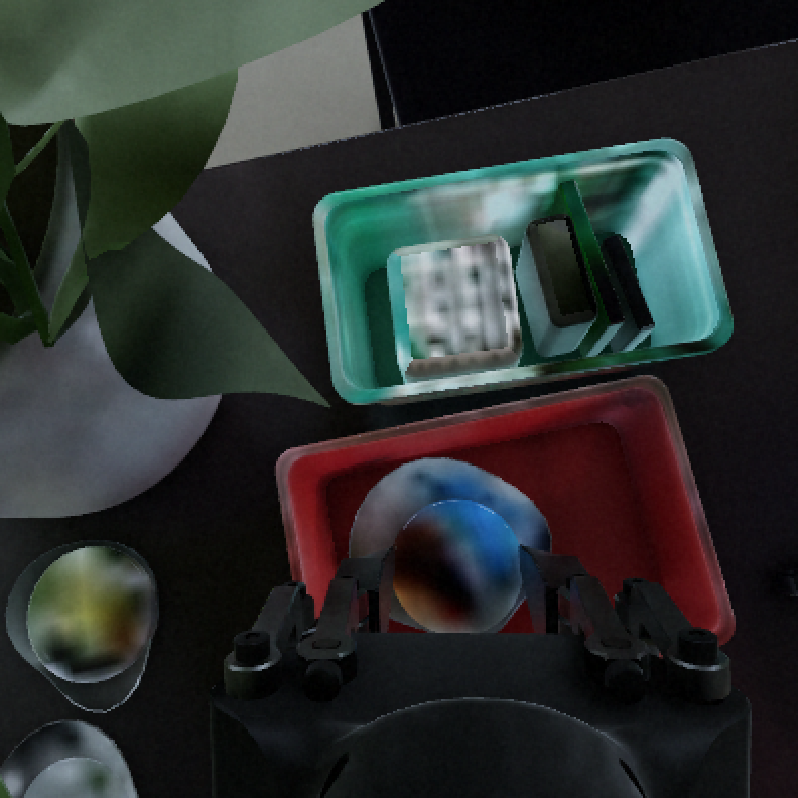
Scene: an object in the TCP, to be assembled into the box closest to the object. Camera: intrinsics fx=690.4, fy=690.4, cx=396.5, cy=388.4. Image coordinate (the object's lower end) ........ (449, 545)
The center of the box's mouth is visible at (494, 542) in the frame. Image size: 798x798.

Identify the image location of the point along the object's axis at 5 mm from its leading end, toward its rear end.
(449, 546)
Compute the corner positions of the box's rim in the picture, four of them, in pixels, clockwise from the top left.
(282, 458), (657, 381), (729, 634), (322, 712)
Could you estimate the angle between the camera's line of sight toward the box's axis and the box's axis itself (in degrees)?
3°
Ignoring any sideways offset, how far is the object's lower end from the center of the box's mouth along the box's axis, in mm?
Hard to tell from nearly end-on: roughly 0 to 21 mm. A side view would help.
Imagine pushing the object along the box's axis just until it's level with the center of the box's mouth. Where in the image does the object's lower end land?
(449, 545)
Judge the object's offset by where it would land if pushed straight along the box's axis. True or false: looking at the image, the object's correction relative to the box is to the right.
True
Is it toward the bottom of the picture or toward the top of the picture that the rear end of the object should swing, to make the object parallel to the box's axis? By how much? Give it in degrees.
Unclear from this view: somewhere between 6° up and 27° down. A closer look or another angle would help.
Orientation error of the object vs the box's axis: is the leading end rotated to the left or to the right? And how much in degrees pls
Can't tell exactly from this view: probably between 5° left and 28° right. I'd look again from closer, or from another side.
